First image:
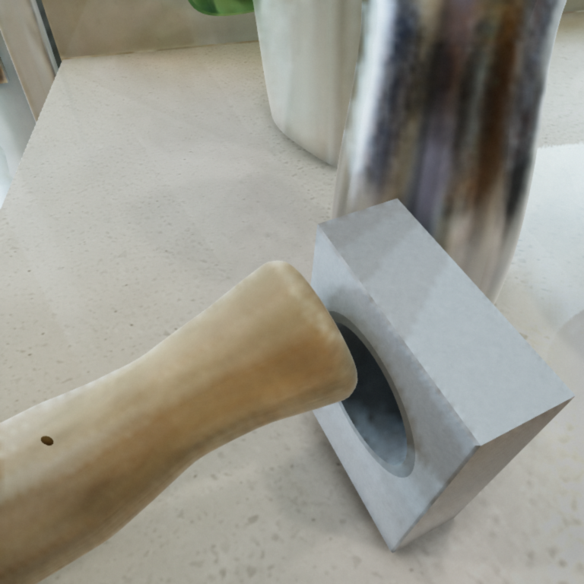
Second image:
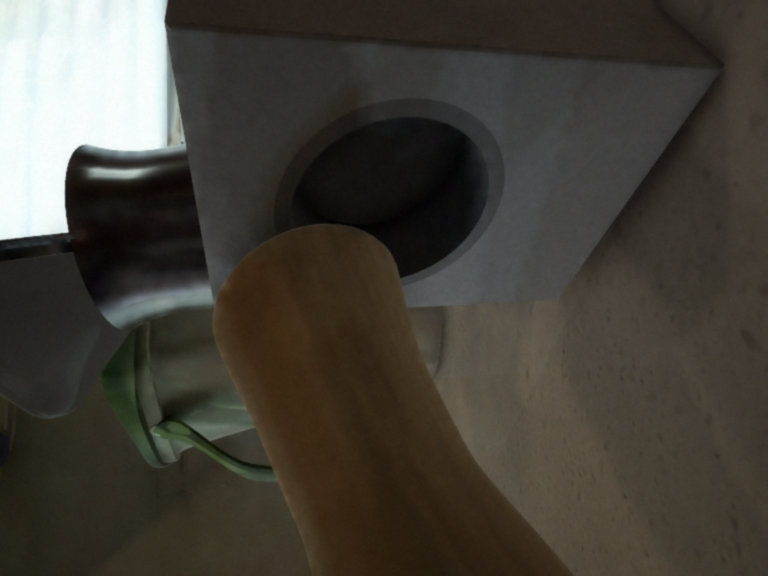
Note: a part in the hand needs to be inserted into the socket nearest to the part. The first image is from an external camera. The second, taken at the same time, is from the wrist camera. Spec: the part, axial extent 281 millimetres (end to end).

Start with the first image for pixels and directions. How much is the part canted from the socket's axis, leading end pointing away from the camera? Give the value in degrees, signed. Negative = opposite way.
-11

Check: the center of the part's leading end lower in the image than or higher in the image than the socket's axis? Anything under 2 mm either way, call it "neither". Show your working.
Leading end at [321, 319], socket at [361, 392]
Gap along the axis ≈ 5.9 mm
Pushed straight in, it lands at [338, 312]
Its miss has a component of 82.0 px up in the image
Scale that way ≈ 3.38 px/mm
Offset = 82.0 / 3.38 = 24.3 mm
=> Higher

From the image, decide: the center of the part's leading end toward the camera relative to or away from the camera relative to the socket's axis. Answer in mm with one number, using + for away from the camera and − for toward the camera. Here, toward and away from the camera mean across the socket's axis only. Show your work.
The first image: leading end at [321, 319], socket at [361, 392]
The second image: leading end at [302, 291], socket at [390, 213]
Let g be the gap along the axis, d the offset away from the first image's camera, and s the offset downward in the first image
s ≈ -24.2 mm
In the first image it looks 1.8 mm out along the axis: 0.94 g + 0.35 d + 0.03 s = 1.8
In the second image it looks -23.6 mm across the axis (right is positive): 0.69 d + 0.72 s = -23.6
Solving: g = 6.0 mm, d = -9.0 mm
=> -9.0

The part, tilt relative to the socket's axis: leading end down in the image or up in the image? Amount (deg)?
Up, 9 degrees

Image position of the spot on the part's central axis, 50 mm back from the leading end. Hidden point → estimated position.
[168, 410]

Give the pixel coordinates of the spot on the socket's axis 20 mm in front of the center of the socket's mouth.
[302, 418]

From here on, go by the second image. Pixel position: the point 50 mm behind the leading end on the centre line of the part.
[395, 507]

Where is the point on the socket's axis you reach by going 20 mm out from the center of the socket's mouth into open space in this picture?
[410, 287]

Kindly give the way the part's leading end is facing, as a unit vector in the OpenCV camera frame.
[-0.40, -0.72, 0.56]

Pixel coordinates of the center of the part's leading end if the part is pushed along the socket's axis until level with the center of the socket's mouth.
[300, 271]
